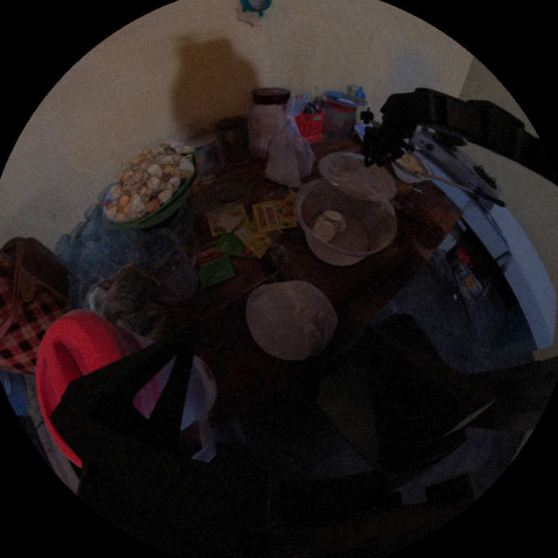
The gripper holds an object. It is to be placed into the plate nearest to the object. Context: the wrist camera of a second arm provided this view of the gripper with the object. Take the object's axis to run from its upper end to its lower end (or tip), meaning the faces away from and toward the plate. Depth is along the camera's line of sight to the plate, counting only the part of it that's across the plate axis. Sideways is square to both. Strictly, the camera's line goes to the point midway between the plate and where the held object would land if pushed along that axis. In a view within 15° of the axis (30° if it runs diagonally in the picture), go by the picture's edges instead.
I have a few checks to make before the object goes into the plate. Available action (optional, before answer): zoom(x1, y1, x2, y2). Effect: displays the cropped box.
zoom(290, 60, 460, 230)
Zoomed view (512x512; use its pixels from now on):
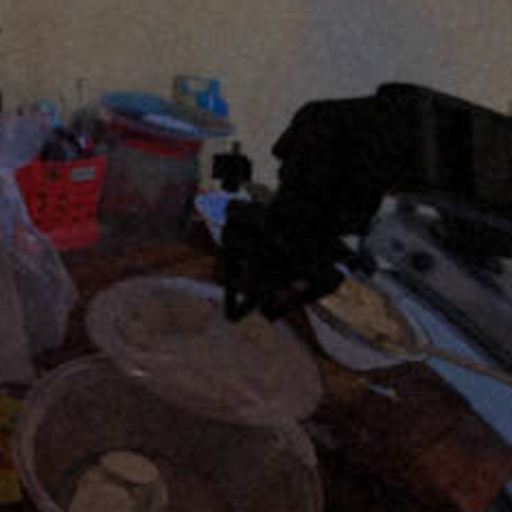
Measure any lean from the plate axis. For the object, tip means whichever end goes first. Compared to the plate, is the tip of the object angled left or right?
Left.
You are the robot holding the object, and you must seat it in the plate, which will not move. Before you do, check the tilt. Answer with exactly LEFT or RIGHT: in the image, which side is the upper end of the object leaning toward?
RIGHT
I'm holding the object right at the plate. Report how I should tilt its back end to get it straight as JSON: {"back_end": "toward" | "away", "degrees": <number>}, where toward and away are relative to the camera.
{"back_end": "away", "degrees": 5}
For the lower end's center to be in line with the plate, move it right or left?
left
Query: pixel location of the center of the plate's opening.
(214, 344)
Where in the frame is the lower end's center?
(251, 327)
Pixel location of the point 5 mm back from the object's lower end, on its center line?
(253, 323)
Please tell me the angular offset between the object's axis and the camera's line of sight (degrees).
57
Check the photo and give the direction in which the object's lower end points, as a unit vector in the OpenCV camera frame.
[-0.05, 0.31, 0.95]
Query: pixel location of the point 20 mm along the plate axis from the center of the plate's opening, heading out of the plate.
(220, 326)
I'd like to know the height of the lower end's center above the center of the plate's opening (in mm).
29.0
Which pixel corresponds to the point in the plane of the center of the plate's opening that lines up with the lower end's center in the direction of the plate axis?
(241, 353)
